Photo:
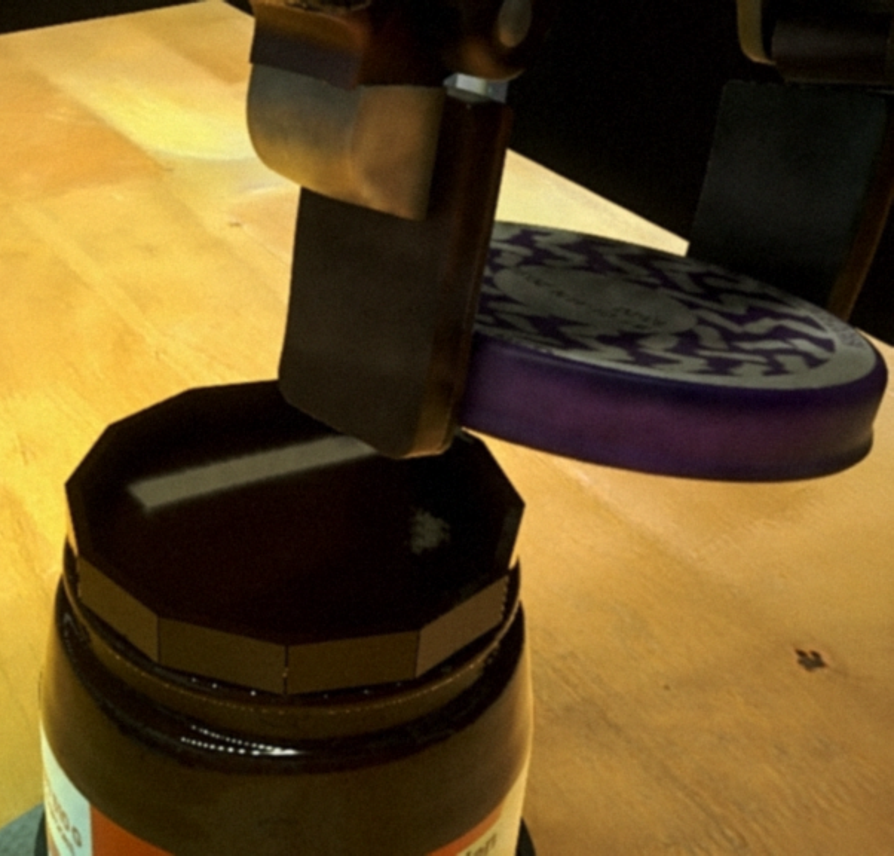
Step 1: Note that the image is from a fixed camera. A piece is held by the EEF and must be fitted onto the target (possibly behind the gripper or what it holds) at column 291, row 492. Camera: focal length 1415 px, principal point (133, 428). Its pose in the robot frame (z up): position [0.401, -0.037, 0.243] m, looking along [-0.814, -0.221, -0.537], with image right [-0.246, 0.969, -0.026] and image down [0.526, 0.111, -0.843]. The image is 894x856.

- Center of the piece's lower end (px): (574, 366)
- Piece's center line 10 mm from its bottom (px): (596, 288)
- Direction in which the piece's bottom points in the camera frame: [-0.14, 0.92, 0.38]
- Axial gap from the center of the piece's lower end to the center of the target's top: 20.5 mm

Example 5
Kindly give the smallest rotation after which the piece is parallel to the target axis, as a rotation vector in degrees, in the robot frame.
[7, 12, 0]

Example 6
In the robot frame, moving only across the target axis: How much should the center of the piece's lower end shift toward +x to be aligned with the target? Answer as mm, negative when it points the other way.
4.8

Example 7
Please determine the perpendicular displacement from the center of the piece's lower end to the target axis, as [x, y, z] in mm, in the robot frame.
[4.8, -33.3, 0.0]

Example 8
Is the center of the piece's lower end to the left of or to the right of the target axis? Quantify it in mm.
33.4 mm right

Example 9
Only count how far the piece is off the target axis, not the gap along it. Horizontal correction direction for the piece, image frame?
left

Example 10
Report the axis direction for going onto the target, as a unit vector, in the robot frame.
[0.00, 0.00, -1.00]

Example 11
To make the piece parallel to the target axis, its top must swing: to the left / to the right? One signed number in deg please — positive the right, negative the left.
-7

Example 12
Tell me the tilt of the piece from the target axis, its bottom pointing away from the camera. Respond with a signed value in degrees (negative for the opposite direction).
-12

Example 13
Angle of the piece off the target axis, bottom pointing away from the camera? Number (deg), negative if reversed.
-12

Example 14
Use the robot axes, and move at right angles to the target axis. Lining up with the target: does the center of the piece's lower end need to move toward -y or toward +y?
-y
